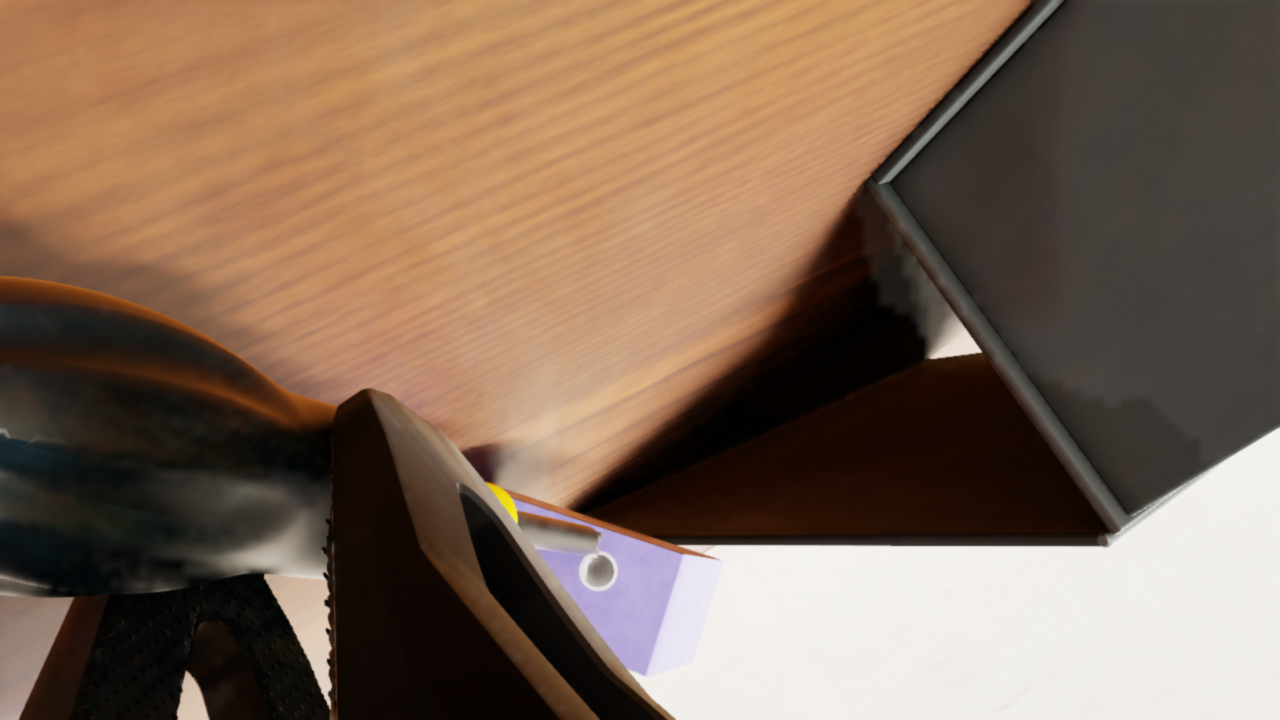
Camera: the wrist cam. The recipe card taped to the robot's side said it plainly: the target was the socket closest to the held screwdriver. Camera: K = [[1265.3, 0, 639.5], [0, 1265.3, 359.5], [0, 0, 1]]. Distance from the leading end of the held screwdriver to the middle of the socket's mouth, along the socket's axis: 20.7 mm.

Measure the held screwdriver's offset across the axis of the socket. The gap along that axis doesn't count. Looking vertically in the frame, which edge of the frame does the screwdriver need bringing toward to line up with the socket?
The bottom edge

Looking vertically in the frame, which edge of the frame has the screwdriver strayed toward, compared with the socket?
The top edge

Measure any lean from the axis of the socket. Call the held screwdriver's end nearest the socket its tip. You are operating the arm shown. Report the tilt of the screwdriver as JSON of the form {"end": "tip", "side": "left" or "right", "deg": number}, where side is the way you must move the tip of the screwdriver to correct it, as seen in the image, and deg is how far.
{"end": "tip", "side": "left", "deg": 5}

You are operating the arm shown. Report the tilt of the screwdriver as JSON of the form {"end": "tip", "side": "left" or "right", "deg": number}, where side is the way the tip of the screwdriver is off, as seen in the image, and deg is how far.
{"end": "tip", "side": "right", "deg": 5}

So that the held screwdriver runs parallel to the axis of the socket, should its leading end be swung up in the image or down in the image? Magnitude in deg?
up, 1°

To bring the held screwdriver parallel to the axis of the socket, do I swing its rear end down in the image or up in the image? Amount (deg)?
down, 1°

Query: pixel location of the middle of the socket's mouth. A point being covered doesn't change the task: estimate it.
x=598, y=571

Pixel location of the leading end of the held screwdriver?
x=595, y=542

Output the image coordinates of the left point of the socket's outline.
x=582, y=571

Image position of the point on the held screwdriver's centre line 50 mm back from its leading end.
x=473, y=519

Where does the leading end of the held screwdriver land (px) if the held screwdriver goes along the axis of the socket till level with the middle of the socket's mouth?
x=623, y=547
